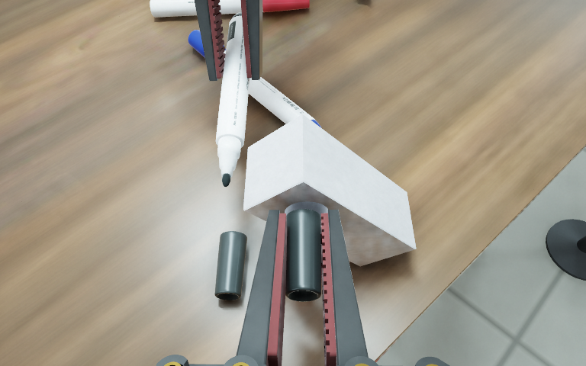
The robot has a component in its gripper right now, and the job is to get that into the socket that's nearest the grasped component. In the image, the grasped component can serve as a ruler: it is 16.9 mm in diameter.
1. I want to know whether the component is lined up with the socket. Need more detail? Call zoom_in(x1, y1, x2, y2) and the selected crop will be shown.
zoom_in(230, 140, 410, 320)
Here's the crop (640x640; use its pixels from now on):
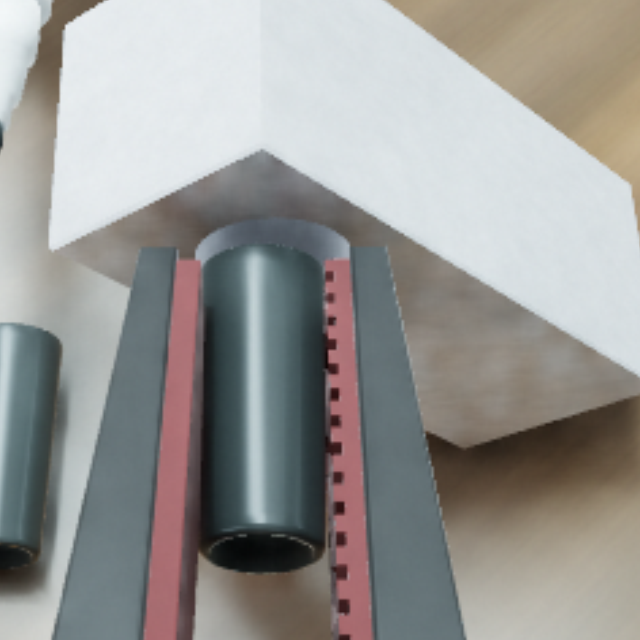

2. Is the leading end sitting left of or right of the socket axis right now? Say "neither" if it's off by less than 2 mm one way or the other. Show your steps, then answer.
Leading end at [263, 275], socket at [273, 257]
Gap along the axis ≈ 4.0 mm
Pushed straight in, it lands at [262, 249]
Its miss has a component of 11.0 px left
Scale that way ≈ 7.5 px/mm
Offset = 11.0 / 7.5 = 1.5 mm
Final answer: neither

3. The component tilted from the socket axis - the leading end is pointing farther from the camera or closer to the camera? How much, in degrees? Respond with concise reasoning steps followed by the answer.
Leading end at [263, 275]
30 mm back along its center line: [262, 491]
If it were straight, that would be at [265, 495]
The difference has a component of 3.6 px closer to the camera
At about 2.94 px/mm, that's 3.6 / 2.94 = 1.2 mm
Its rear end leans asin(1.2 / 30) = 2° that way, so its leading end points farther from the camera
Final answer: 2 deg farther

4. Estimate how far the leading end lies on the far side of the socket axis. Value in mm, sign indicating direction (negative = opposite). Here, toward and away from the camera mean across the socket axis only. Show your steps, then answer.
Leading end at [263, 275], socket at [273, 257]
Gap along the axis ≈ 4.0 mm
Pushed straight in, it lands at [262, 249]
Its miss has a component of 8.7 px closer to the camera
Scale that way ≈ 3.64 px/mm
Offset = 8.7 / 3.64 = 2.4 mm
Final answer: -2.4

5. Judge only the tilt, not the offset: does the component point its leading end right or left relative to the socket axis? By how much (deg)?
1 deg right
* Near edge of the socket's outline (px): [273, 218]
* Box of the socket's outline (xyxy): [195, 218, 352, 294]
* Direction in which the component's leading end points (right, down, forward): [0.02, -0.82, 0.58]
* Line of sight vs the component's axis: 59 deg
